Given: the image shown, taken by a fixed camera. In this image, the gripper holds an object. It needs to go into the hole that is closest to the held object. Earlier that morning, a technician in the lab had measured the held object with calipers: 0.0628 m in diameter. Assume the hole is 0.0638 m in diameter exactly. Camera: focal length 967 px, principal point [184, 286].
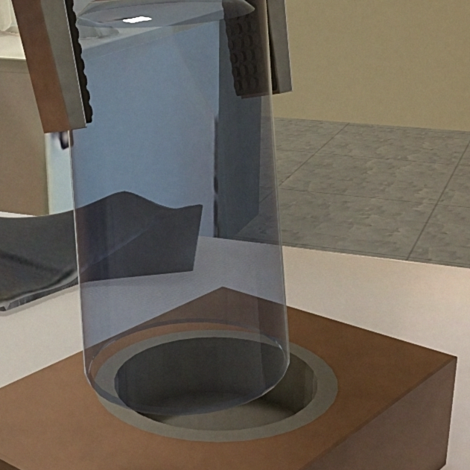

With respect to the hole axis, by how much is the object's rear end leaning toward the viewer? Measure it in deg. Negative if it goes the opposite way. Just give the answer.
1

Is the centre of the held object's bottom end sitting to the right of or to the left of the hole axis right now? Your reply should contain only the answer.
left

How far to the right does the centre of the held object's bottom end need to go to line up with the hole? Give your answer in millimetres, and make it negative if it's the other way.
9

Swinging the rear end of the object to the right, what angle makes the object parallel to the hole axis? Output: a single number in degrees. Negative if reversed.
3

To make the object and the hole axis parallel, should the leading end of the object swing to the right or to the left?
left

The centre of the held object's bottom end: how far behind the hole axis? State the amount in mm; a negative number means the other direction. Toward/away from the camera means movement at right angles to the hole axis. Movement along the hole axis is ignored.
-5

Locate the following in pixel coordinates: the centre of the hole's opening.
[215, 379]

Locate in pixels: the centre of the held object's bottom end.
[187, 364]

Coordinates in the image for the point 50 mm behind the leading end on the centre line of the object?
[176, 210]

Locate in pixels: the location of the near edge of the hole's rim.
[217, 430]

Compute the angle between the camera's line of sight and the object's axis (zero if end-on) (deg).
63 degrees

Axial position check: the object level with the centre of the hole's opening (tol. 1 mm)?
no

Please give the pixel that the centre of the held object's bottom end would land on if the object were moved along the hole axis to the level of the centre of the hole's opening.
[187, 386]

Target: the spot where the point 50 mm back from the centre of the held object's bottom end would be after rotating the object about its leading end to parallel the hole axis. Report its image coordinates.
[186, 208]
